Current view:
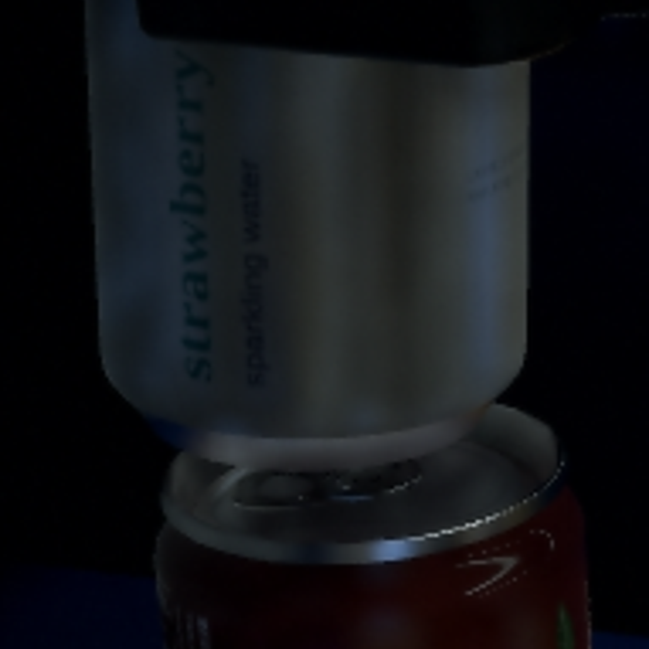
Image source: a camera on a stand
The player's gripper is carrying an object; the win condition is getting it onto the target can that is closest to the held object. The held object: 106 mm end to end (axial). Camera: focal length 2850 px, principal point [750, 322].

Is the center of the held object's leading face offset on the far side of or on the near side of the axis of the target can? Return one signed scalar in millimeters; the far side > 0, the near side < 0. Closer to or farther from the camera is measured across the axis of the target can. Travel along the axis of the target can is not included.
15.0
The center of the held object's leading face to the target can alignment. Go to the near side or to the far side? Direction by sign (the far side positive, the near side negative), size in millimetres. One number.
-15.0
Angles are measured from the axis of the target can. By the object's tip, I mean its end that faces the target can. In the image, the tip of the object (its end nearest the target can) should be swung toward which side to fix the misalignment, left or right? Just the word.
right
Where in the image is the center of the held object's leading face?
[316, 409]
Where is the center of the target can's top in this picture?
[365, 462]
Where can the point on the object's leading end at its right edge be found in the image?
[488, 404]
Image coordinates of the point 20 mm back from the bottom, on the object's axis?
[314, 271]
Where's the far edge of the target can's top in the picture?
[358, 391]
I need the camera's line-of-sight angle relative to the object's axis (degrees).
68.6
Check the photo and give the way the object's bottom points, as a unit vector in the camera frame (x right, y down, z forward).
[-0.04, 0.94, 0.34]
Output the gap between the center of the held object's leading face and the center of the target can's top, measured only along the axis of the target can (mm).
2.5
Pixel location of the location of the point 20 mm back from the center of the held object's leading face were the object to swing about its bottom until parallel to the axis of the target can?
[305, 271]
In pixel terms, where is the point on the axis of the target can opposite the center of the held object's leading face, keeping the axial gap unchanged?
[363, 445]
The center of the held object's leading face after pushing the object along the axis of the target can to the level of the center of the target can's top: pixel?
[318, 426]
